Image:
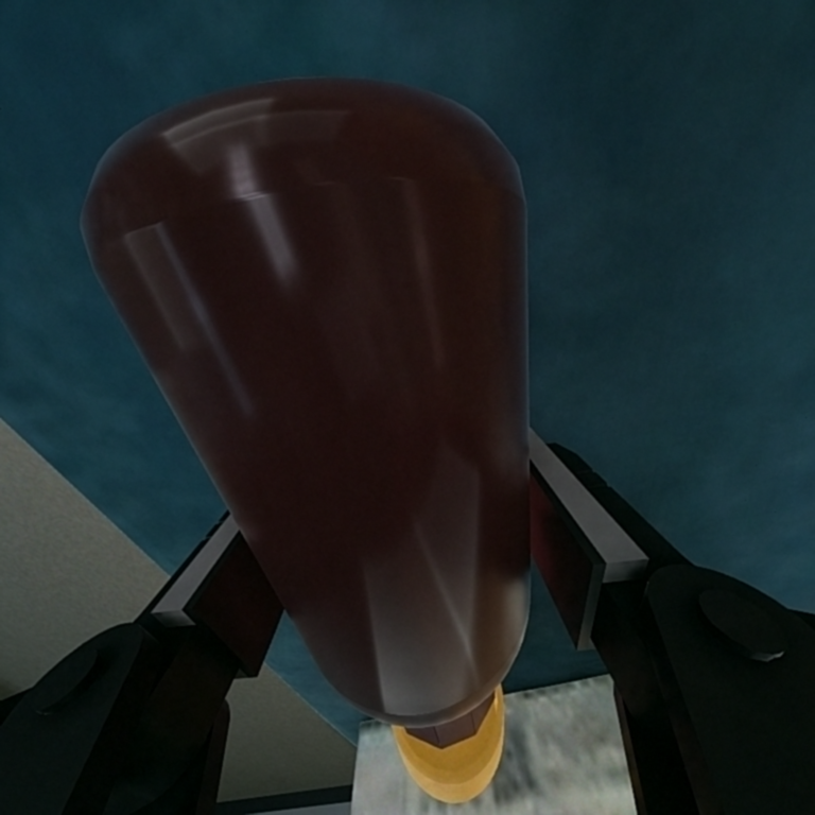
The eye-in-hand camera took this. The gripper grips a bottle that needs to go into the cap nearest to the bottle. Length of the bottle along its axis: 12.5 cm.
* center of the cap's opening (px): (443, 684)
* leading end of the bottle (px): (438, 657)
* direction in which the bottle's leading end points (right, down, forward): [0.18, 0.92, 0.36]
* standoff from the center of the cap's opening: 25.4 mm
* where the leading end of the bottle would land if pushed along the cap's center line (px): (444, 698)

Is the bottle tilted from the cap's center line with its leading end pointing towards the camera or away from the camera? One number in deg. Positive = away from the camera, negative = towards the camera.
1

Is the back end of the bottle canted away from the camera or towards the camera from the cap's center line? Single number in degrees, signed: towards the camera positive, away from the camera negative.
1

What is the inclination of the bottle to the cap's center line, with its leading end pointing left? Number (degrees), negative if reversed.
-3

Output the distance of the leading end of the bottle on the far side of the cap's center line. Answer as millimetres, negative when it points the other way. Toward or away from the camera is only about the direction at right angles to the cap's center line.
-3.7

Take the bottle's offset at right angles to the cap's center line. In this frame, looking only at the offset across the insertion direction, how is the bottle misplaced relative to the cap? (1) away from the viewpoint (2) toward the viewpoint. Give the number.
2
